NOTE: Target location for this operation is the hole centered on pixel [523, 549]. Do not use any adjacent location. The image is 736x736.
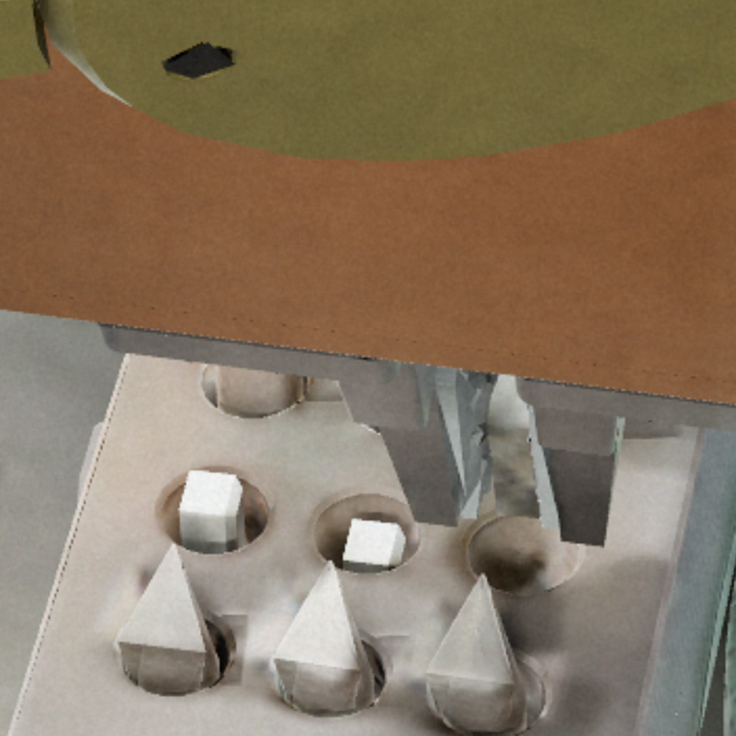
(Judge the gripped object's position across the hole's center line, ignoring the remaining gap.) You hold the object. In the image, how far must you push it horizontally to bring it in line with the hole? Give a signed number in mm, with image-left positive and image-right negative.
+0.6 mm
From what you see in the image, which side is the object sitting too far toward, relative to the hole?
The right
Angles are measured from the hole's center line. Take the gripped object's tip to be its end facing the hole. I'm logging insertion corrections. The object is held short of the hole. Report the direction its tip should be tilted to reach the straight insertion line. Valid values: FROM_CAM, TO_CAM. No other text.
TO_CAM
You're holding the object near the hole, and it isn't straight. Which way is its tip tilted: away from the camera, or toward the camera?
away
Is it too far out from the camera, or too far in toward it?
Too far in toward the camera, 6.0 mm.
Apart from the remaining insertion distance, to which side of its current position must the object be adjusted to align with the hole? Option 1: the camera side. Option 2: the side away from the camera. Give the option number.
2
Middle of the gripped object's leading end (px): [529, 490]
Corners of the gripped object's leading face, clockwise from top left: [504, 461], [561, 467], [554, 520], [496, 514]
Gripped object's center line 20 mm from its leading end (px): [521, 414]
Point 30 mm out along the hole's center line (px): [522, 355]
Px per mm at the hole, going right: 9.4
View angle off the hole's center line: 42.0 degrees
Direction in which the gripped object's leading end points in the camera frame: [0.14, 0.39, 0.91]
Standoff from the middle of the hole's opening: 15.8 mm
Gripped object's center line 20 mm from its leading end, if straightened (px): [529, 358]
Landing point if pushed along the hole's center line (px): [529, 590]
